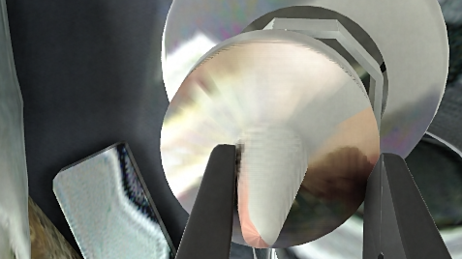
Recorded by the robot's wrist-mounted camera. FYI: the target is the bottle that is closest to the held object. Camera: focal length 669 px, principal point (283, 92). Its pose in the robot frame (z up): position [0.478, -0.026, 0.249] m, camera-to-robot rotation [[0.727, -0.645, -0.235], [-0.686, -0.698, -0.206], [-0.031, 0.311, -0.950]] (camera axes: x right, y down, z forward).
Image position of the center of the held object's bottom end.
(272, 125)
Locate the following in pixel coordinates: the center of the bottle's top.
(303, 106)
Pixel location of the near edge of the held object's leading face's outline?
(279, 28)
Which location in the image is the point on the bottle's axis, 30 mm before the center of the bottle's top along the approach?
(302, 174)
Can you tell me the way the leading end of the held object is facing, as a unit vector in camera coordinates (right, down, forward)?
[0.02, -0.29, 0.96]
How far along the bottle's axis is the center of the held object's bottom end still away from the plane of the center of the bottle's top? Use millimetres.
1.8 mm
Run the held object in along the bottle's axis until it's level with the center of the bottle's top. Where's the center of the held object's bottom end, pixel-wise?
(273, 122)
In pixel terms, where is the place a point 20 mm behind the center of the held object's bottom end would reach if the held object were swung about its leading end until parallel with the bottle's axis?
(266, 170)
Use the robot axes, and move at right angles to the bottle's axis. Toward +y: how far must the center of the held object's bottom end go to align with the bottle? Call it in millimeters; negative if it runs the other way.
-1.6
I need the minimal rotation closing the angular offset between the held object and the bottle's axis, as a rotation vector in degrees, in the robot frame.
[1, -1, 0]
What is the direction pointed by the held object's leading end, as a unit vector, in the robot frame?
[-0.02, -0.01, -1.00]
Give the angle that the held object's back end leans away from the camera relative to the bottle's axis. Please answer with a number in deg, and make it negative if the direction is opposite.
-1
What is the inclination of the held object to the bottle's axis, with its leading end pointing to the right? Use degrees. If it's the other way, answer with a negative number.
0
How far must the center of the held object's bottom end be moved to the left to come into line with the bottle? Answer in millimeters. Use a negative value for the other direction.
-5.4
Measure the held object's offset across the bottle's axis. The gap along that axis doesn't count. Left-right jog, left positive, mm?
-5.4 mm
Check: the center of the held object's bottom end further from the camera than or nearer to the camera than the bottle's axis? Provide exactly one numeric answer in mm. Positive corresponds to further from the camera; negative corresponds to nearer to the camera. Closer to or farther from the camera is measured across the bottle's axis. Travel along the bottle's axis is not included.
+3.5
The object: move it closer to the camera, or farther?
Closer
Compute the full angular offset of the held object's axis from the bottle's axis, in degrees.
1
